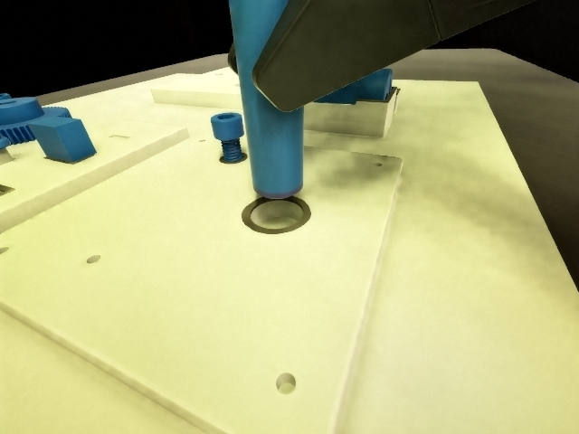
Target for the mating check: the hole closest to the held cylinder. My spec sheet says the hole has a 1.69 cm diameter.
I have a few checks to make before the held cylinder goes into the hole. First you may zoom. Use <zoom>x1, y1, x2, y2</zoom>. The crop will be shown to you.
<zoom>130, 0, 430, 300</zoom>
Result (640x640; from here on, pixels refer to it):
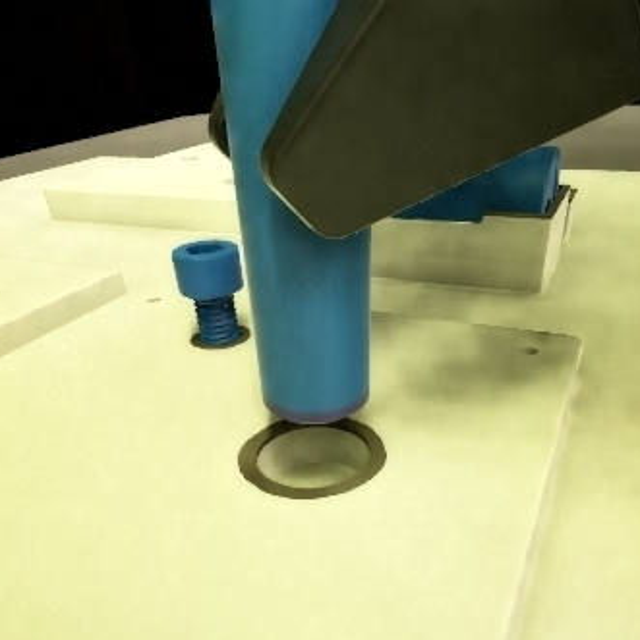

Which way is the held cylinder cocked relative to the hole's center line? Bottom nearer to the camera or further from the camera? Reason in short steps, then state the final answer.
Bottom at (316, 394)
30 mm back along its center line: (302, 178)
If it were straight, that would be at (298, 175)
The difference has a component of 2.6 px nearer to the camera
At about 1.6 px/mm, that's 2.6 / 1.6 = 1.6 mm
Its top leans asin(1.6 / 30) = 3° that way, so its bottom points further from the camera
Final answer: further

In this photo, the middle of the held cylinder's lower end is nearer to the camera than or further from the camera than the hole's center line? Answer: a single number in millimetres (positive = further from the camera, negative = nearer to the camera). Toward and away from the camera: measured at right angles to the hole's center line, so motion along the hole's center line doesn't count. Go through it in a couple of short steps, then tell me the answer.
Bottom at (316, 394), hole at (313, 452)
Gap along the axis ≈ 7.1 mm
Pushed straight in, it lands at (319, 434)
Its miss has a component of 17.2 px further from the camera
Scale that way ≈ 3.64 px/mm
Offset = 17.2 / 3.64 = 4.7 mm
Final answer: +4.7

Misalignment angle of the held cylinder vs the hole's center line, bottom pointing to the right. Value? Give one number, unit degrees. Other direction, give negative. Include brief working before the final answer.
Bottom at (316, 394)
30 mm back along its center line: (302, 178)
If it were straight, that would be at (298, 175)
The difference has a component of 3.9 px to the right
At about 8.46 px/mm, that's 3.9 / 8.46 = 0.5 mm
Its top leans asin(0.5 / 30) = 1° that way, so its bottom points to the left
Final answer: -1
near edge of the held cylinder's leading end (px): (319, 425)
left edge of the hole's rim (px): (255, 457)
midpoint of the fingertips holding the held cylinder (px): (273, 195)
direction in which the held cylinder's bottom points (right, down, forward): [0.03, 0.78, 0.63]
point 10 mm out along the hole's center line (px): (308, 394)
